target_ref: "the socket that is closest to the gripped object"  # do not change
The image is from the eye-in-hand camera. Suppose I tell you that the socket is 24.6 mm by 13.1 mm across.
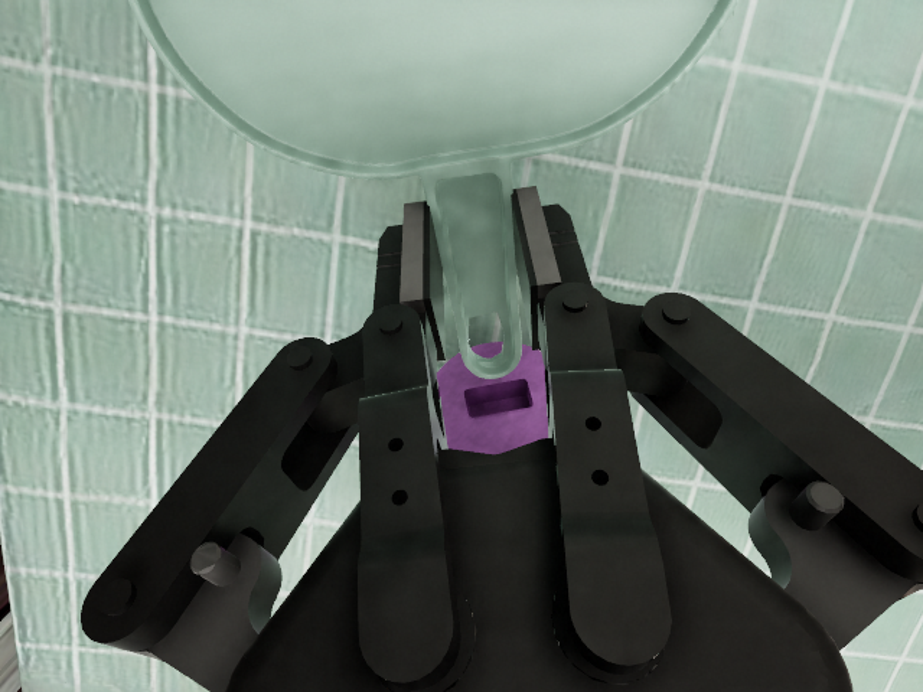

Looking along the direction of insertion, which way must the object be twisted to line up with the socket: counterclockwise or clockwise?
counterclockwise
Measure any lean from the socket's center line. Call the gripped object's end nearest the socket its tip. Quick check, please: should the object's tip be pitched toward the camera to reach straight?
No
